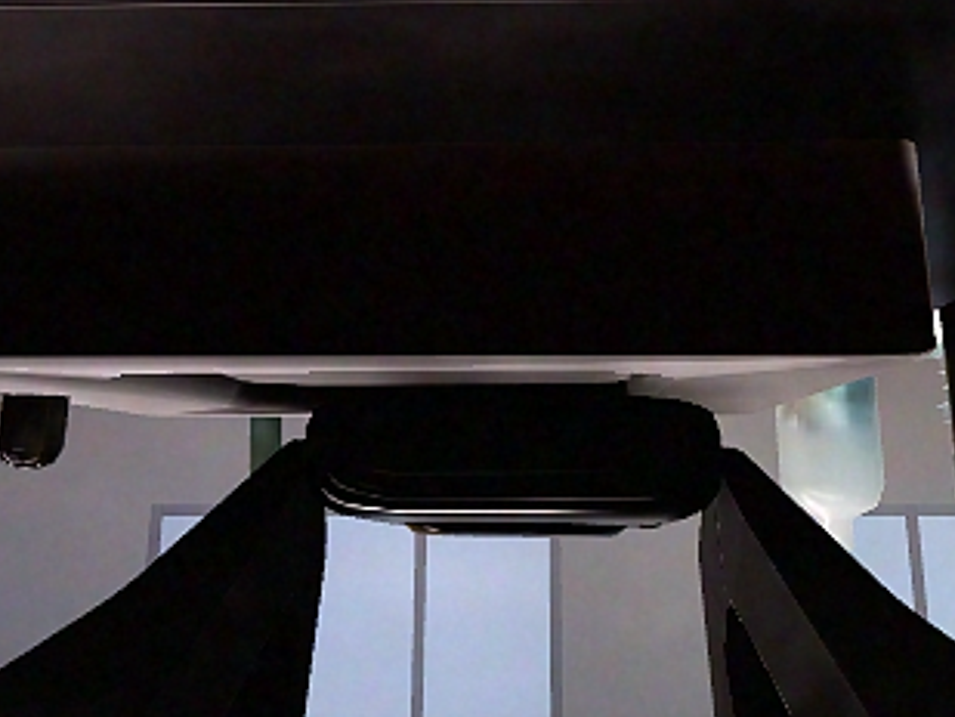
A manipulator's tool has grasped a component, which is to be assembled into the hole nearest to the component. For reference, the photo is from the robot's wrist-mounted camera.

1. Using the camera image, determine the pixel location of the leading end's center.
(516,420)

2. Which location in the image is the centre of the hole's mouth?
(415,395)

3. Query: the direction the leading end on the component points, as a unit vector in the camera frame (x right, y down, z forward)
[0.01, -0.94, 0.35]

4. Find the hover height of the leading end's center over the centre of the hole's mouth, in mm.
2.0 mm

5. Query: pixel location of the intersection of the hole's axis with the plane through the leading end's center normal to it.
(415,416)

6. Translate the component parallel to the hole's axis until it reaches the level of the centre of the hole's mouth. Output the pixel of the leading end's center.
(516,400)

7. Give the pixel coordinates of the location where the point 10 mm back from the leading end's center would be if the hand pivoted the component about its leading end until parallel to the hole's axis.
(516,520)

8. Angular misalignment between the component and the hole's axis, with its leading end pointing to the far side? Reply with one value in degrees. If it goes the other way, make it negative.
3.3

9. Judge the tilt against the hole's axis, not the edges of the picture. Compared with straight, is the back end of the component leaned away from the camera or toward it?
Toward the camera

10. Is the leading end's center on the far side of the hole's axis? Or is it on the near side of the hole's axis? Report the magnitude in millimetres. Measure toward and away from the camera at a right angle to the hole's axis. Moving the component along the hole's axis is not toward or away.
Can't tell exactly from this view: somewhere between 1.0 mm to the near side and 15.0 mm to the far side. I'd look again from closer, or from another side.

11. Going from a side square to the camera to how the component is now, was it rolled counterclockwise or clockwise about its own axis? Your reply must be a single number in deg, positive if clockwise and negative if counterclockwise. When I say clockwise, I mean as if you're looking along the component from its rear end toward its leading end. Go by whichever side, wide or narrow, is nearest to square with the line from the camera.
-1.7

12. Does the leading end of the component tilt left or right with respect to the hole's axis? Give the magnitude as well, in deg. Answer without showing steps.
right, 0.8°

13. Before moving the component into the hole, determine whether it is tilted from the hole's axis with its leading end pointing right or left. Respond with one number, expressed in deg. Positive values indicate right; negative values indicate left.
0.8
